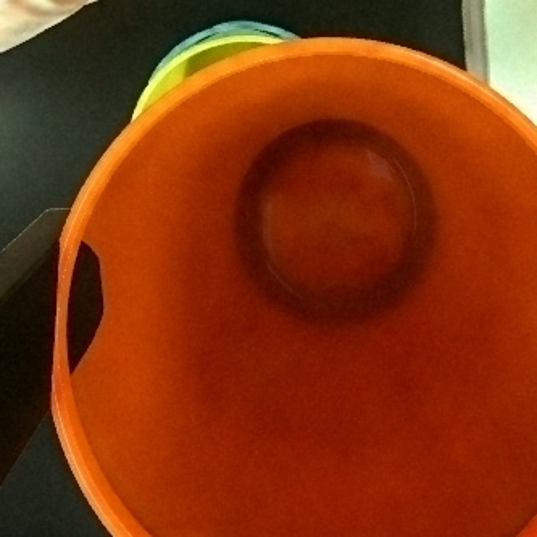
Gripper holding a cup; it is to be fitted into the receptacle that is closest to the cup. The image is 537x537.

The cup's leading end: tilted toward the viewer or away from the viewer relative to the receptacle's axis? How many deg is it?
Away, 22 degrees
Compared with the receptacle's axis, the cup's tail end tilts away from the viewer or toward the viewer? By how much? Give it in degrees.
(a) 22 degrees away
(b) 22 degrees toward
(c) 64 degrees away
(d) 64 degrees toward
b
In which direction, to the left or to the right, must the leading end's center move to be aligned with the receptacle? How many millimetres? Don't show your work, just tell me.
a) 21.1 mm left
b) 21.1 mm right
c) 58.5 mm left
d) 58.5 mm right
a
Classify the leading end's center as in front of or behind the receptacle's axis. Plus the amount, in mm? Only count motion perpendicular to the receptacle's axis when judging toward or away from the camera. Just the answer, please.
Behind, 14.6 mm
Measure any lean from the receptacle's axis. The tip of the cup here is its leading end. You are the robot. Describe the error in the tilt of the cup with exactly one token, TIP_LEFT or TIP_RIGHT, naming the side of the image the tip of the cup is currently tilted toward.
TIP_RIGHT
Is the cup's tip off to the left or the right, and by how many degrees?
The right, 7°
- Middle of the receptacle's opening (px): (247, 147)
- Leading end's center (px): (334, 216)
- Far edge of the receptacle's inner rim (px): (272, 239)
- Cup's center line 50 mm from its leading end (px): (333, 259)
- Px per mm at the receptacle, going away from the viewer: 2.7
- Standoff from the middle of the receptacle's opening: 33.8 mm
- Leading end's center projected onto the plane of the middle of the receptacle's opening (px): (316, 169)
